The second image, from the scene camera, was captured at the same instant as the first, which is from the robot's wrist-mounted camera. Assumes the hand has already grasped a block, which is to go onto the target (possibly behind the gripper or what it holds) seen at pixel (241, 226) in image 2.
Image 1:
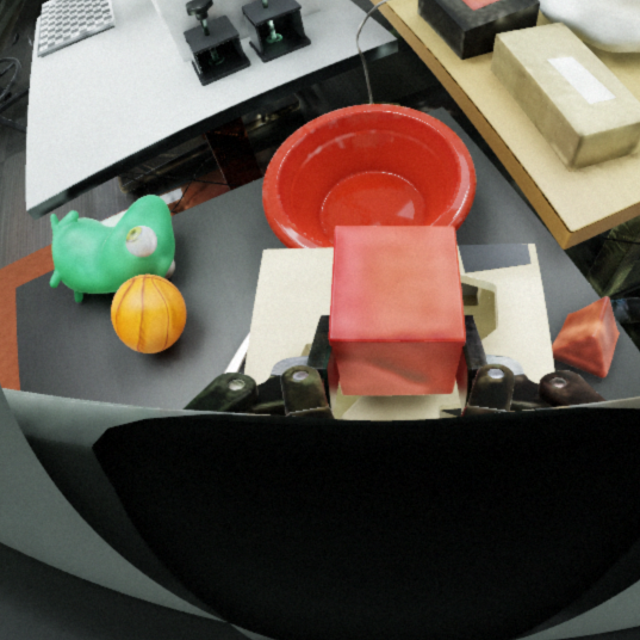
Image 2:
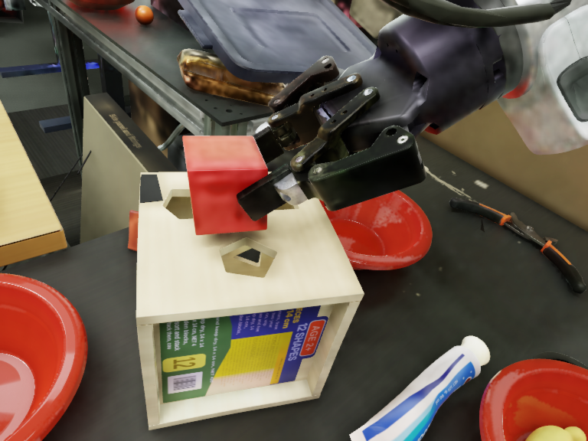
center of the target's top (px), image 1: [397, 379]
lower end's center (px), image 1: [396, 343]
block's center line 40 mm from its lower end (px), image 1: [392, 299]
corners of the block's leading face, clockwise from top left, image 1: [345, 296], [446, 293], [453, 394], [341, 397]
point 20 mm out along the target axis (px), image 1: [396, 364]
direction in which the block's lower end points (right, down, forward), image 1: [0.09, 0.61, 0.79]
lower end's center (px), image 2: [227, 211]
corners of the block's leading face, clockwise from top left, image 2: [189, 193], [254, 190], [268, 230], [195, 236]
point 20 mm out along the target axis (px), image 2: [243, 204]
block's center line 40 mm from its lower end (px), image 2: [229, 162]
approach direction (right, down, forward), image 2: [-0.16, 0.76, 0.62]
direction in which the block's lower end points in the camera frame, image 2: [-0.14, 0.76, 0.63]
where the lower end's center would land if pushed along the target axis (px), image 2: [225, 227]
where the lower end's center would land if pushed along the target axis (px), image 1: [397, 355]
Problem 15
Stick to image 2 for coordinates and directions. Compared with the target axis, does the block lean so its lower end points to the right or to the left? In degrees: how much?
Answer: right, 1°
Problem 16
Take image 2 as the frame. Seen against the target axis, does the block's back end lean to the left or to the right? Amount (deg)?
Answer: left, 1°
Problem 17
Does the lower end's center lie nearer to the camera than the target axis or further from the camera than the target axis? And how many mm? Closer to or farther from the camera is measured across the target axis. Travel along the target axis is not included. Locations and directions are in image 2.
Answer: nearer, 2.5 mm
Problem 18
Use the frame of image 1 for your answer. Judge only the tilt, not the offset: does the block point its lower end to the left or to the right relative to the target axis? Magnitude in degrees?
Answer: 0°
